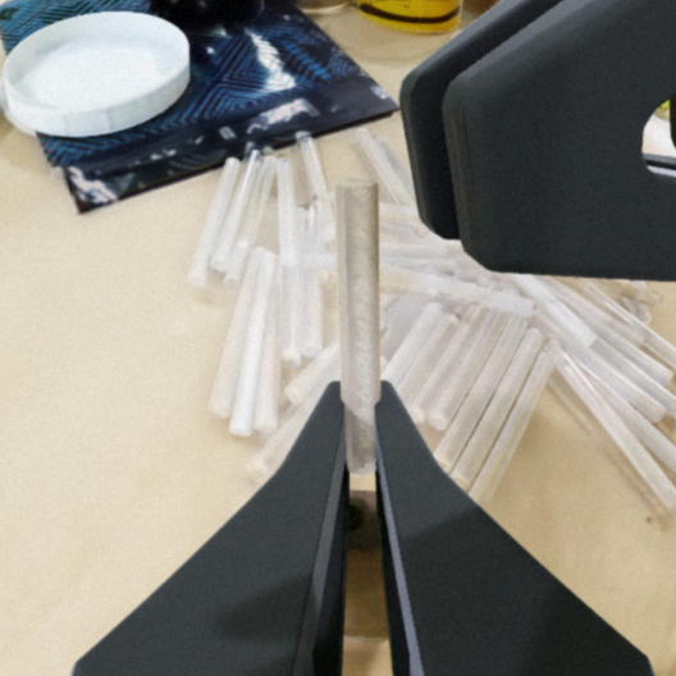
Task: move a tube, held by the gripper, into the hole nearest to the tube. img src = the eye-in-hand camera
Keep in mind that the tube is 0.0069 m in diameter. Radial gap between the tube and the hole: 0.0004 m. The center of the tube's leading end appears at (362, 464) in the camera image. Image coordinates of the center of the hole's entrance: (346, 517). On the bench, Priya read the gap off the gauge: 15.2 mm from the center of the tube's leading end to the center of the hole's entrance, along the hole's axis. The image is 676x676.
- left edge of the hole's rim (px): (327, 517)
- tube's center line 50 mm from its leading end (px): (356, 203)
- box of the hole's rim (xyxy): [327, 504, 365, 531]
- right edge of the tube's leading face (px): (381, 464)
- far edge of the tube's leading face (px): (362, 453)
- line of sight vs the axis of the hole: 41.0°
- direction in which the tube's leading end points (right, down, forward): [0.02, 0.97, 0.23]
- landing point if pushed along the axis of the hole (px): (362, 516)
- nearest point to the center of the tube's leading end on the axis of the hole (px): (345, 466)

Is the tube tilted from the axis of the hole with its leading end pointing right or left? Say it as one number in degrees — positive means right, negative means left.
1.4

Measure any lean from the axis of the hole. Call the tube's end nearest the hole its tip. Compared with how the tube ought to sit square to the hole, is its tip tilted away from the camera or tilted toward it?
Toward it

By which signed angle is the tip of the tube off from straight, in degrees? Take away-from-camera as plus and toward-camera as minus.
-3.9°

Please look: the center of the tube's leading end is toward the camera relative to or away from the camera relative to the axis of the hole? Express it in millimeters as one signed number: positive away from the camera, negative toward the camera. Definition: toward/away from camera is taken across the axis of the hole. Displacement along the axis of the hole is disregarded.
0.4
